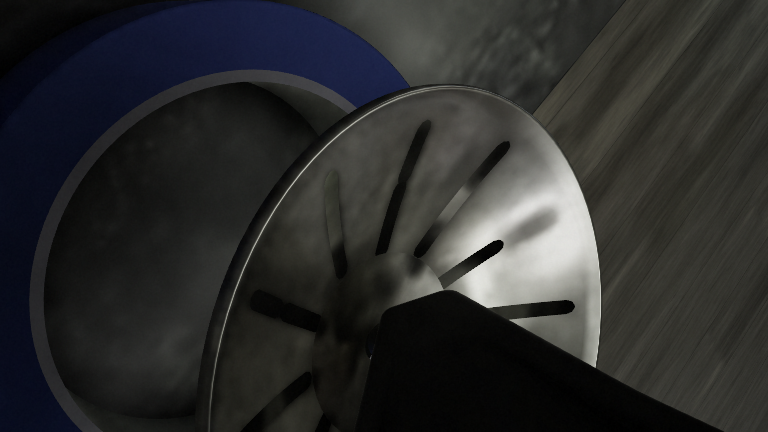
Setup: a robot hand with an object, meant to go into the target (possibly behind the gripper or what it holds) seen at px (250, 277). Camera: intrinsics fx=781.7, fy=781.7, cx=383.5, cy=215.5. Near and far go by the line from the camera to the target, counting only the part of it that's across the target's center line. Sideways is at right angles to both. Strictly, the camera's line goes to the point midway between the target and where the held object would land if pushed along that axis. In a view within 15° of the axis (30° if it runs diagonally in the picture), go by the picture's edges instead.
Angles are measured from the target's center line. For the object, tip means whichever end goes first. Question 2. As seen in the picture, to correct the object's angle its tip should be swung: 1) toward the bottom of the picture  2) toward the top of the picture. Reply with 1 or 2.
2
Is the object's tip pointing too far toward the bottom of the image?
Yes
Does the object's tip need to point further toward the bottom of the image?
No
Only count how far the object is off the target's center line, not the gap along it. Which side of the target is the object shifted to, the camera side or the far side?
The far side, 4 mm.
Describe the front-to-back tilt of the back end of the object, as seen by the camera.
Leaning away from the camera
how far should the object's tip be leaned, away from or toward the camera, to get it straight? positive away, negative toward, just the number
+2°
